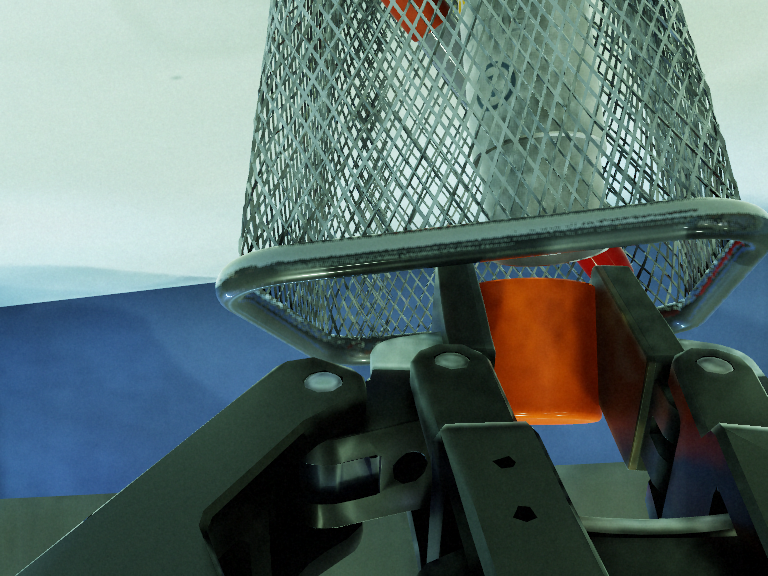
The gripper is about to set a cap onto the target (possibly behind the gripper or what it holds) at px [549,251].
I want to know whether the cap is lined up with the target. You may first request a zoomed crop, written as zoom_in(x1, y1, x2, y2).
zoom_in(360, 140, 670, 450)
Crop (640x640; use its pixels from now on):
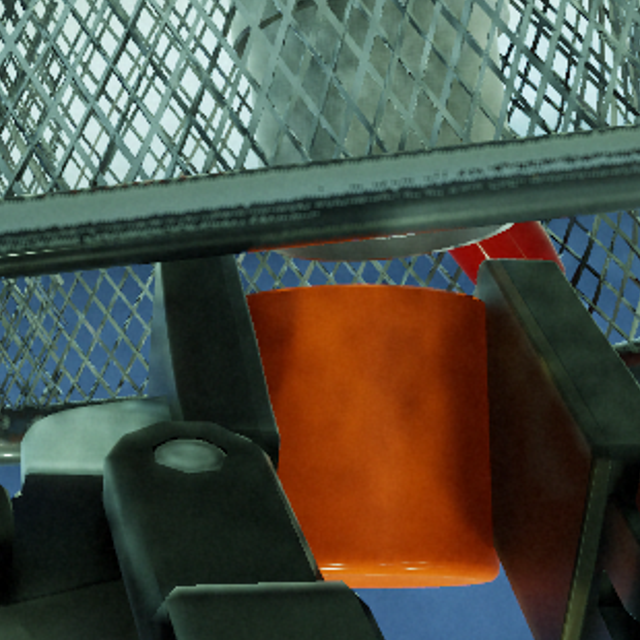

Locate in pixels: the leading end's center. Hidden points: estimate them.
(345, 313)

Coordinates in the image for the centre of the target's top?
(391, 230)

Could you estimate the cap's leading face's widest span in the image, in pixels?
289

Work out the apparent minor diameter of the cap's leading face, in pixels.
56

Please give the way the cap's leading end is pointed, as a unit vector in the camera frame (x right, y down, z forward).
[0.01, -0.98, 0.20]

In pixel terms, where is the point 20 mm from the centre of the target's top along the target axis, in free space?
(414, 440)

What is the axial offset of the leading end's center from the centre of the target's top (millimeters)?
7.1

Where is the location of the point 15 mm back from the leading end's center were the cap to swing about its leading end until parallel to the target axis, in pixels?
(361, 470)

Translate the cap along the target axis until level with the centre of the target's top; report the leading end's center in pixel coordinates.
(337, 242)

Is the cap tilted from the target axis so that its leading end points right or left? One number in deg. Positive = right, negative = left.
5

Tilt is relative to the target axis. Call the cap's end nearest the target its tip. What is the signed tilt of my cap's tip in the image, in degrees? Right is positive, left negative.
5°

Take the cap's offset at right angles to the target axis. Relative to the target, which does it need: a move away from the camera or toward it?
toward

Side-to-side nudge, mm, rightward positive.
5.1 mm

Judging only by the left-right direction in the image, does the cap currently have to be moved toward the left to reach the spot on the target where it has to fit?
No

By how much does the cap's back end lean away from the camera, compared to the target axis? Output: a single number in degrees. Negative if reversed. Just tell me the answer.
1

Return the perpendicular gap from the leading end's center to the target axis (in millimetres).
5.4
